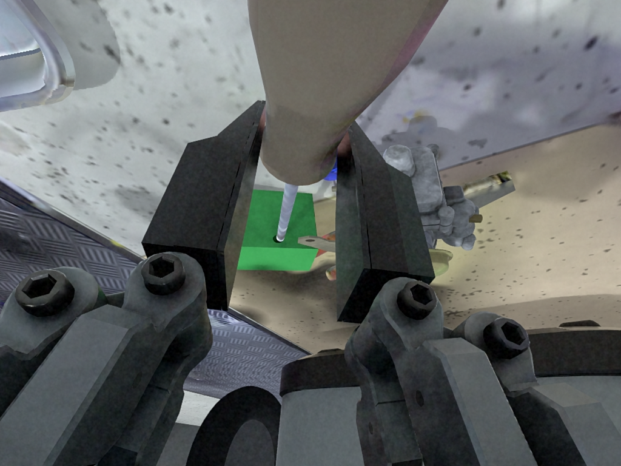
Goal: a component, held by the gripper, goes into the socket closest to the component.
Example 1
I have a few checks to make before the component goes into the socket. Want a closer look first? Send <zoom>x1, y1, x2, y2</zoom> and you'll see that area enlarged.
<zoom>230, 180, 330, 280</zoom>
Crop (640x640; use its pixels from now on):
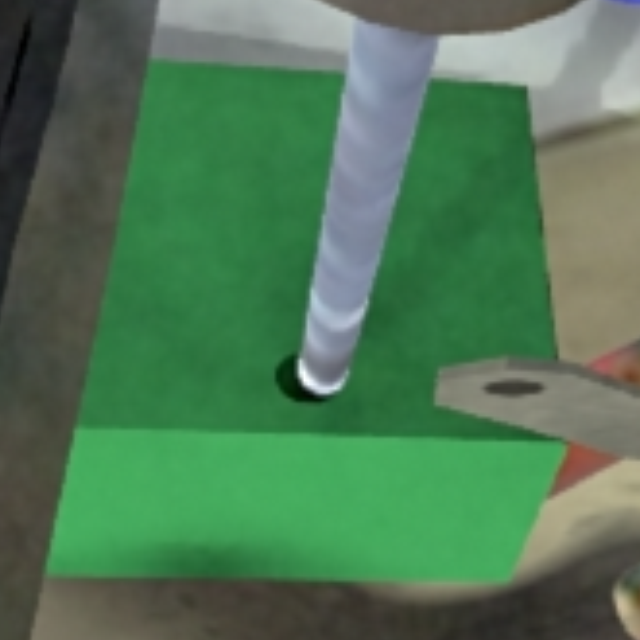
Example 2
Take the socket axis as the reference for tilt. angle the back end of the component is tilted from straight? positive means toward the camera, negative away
+21.5°
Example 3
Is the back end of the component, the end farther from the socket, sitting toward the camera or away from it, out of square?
Toward the camera
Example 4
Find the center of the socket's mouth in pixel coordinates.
x=306, y=378
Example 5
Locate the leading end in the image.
x=323, y=370
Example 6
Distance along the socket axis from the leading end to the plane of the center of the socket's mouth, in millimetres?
2.0 mm
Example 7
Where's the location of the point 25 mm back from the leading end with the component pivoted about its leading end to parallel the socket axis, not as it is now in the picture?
x=354, y=241
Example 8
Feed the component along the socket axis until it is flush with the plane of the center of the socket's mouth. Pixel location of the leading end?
x=321, y=379
